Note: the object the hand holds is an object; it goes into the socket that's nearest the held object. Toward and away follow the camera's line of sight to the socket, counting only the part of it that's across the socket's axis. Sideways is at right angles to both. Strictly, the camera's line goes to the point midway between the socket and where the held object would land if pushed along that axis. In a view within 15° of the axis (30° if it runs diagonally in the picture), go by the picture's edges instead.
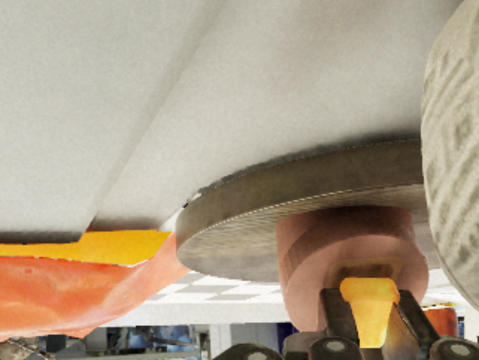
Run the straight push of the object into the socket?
No. Swing the object's tail end 6° right and 8° farther from the camera, pivoting on its leading end. Then push it straight in.
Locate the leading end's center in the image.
[361, 301]
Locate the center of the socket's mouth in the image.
[357, 293]
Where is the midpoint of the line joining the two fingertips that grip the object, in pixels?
[360, 318]
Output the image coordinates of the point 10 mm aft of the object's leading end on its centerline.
[365, 321]
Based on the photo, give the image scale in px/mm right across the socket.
3.1
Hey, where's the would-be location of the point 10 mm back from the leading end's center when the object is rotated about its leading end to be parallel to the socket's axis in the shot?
[370, 323]
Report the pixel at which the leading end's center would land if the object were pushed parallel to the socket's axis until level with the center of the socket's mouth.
[358, 293]
